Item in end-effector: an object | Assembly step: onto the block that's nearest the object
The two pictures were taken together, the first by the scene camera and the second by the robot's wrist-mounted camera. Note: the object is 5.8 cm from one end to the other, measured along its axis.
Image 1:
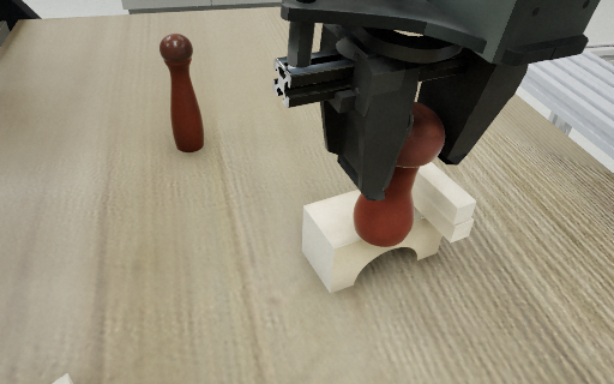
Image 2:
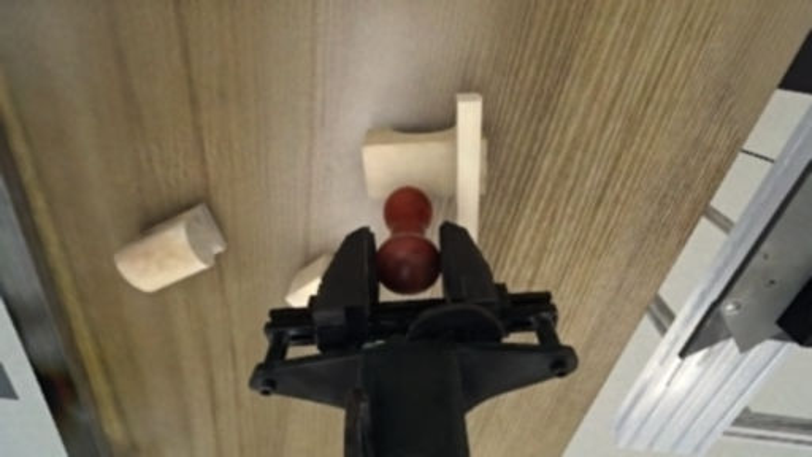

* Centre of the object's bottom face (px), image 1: (380, 227)
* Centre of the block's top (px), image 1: (362, 211)
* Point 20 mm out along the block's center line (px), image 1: (367, 175)
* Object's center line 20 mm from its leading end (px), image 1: (389, 192)
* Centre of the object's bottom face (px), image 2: (408, 205)
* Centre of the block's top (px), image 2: (409, 172)
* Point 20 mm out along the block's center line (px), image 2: (408, 188)
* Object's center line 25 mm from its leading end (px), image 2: (408, 233)
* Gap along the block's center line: 4.6 mm
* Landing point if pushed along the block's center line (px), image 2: (408, 201)
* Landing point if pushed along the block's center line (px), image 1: (378, 235)

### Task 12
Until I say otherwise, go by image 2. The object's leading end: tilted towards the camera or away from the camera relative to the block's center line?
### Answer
Towards

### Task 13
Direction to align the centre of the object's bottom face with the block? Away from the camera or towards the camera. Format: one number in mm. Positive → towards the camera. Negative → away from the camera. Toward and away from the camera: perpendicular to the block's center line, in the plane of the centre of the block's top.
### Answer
16.0

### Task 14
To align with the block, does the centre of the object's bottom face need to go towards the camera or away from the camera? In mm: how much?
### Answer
16.0 mm towards

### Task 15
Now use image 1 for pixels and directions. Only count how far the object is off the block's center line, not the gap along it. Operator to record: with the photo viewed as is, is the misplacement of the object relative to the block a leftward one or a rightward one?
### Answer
Rightward

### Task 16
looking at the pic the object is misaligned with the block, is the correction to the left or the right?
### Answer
to the left

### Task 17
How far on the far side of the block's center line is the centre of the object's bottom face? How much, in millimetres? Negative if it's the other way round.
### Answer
-13.5

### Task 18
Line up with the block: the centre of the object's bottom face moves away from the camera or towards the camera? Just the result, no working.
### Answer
Away
